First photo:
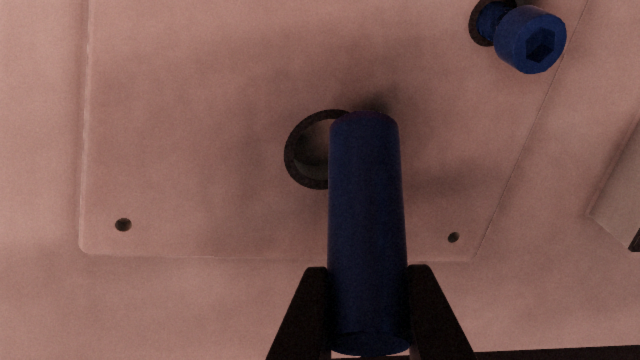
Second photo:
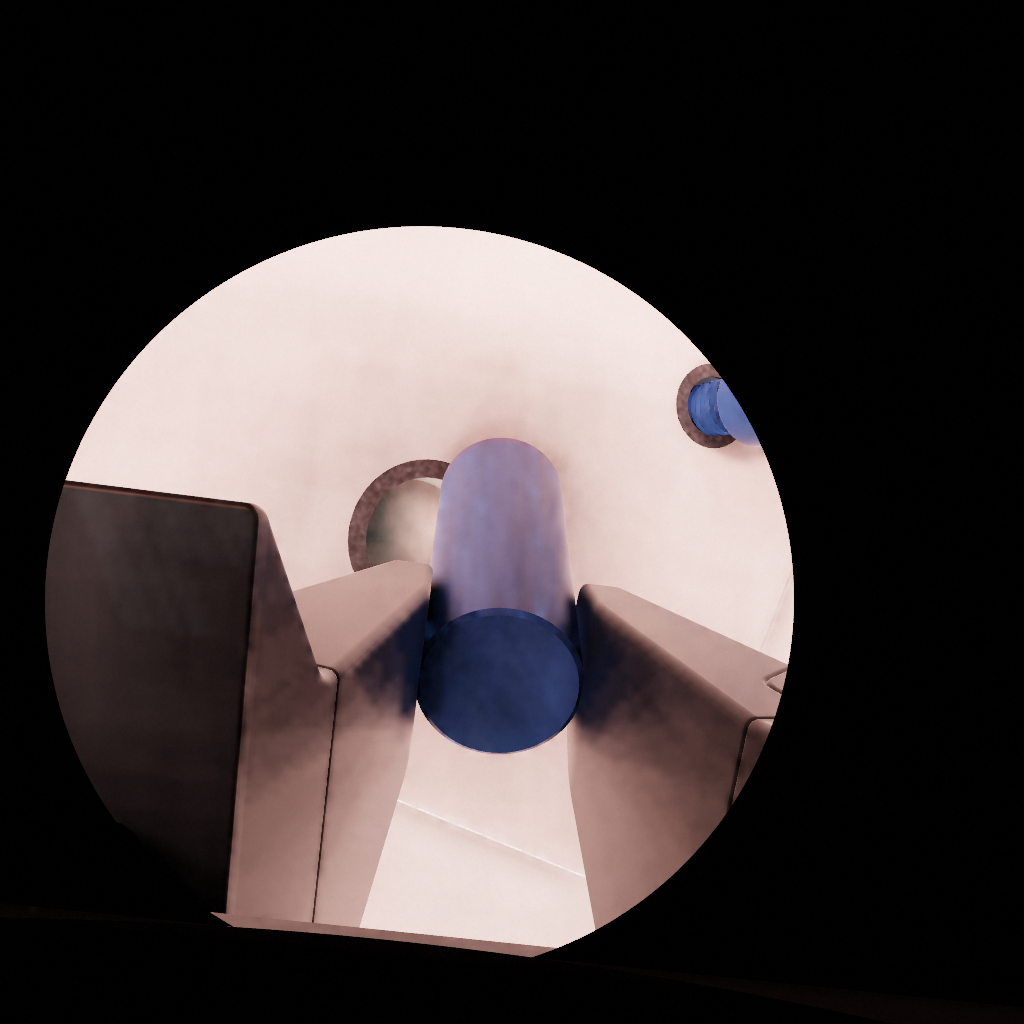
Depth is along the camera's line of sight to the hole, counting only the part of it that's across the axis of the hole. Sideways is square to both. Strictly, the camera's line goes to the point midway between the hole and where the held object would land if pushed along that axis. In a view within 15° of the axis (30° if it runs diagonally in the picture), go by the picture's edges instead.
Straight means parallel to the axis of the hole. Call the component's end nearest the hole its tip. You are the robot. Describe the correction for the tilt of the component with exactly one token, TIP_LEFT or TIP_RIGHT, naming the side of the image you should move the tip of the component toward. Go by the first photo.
TIP_LEFT

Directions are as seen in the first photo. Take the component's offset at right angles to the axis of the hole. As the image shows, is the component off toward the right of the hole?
Yes

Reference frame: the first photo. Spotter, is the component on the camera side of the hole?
Yes

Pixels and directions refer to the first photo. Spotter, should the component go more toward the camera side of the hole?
No

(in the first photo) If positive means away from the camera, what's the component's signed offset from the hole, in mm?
-3.4 mm

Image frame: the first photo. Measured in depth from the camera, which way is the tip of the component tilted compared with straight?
Toward the camera
